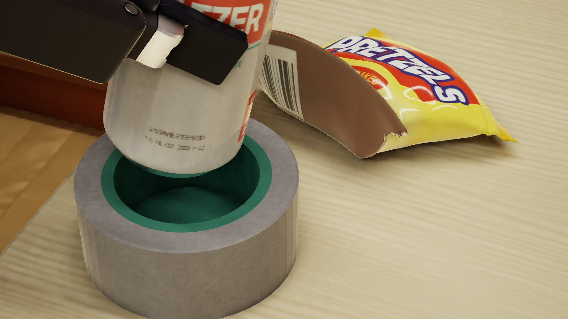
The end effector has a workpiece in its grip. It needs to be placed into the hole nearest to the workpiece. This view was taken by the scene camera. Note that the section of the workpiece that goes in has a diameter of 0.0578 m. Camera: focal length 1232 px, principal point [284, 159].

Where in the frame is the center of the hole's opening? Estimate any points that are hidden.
[186, 174]
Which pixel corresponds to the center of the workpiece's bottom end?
[170, 141]
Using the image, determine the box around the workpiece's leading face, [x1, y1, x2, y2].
[113, 106, 226, 179]
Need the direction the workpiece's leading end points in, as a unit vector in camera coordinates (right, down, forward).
[-0.22, 0.76, 0.62]
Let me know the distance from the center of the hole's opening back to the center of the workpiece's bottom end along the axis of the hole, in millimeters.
14
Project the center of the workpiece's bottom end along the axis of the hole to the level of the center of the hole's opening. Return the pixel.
[172, 167]
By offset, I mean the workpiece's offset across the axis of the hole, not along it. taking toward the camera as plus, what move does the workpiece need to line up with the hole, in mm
+5 mm
